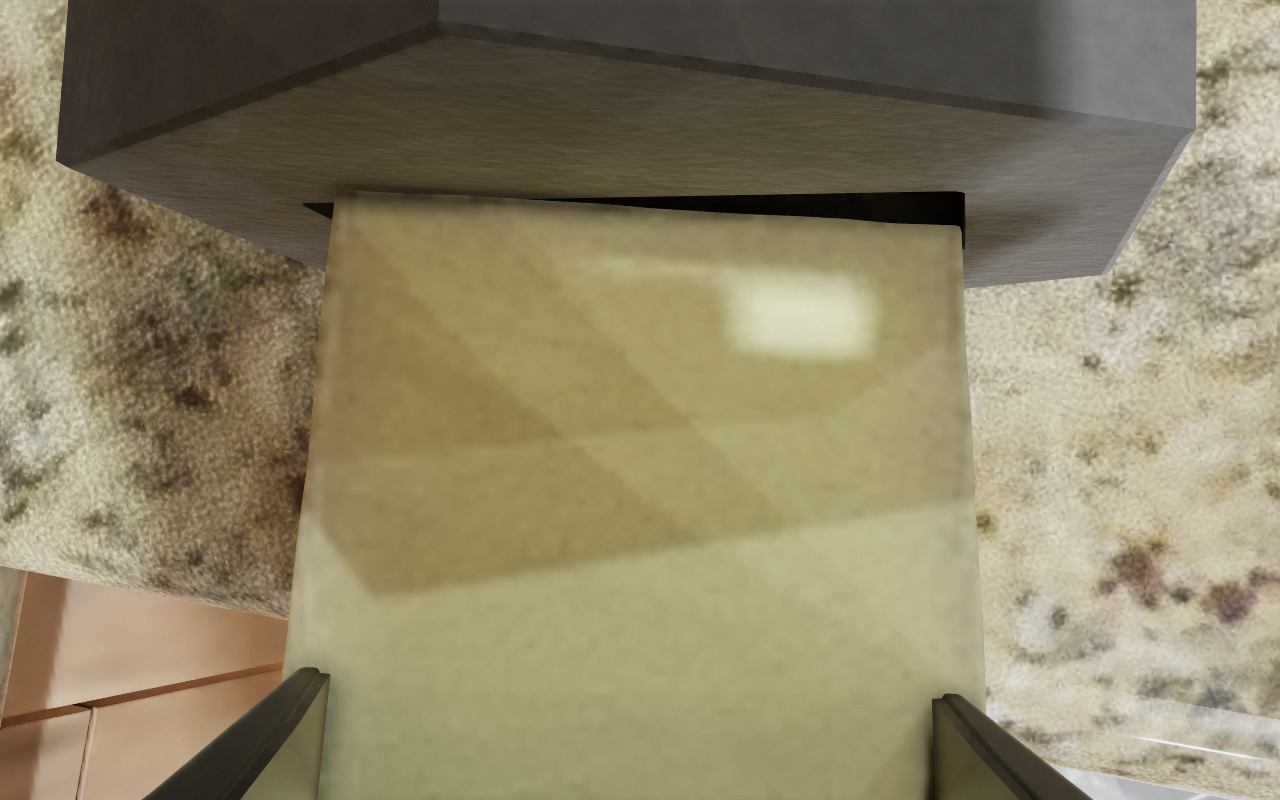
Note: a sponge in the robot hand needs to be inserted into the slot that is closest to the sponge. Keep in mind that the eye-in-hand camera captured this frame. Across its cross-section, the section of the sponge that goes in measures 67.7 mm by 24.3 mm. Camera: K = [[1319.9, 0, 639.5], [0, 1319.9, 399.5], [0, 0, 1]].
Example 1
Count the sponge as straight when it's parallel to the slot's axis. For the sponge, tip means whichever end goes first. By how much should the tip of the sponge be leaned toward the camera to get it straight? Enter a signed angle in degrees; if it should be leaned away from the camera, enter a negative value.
13°
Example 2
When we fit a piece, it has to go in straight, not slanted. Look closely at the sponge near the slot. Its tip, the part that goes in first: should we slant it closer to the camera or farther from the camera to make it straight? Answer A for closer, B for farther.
A
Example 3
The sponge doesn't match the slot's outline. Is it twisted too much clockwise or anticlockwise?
clockwise
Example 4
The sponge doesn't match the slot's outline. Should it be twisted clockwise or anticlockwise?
anticlockwise
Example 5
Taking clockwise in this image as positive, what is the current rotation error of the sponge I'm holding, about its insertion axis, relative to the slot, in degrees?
+17°
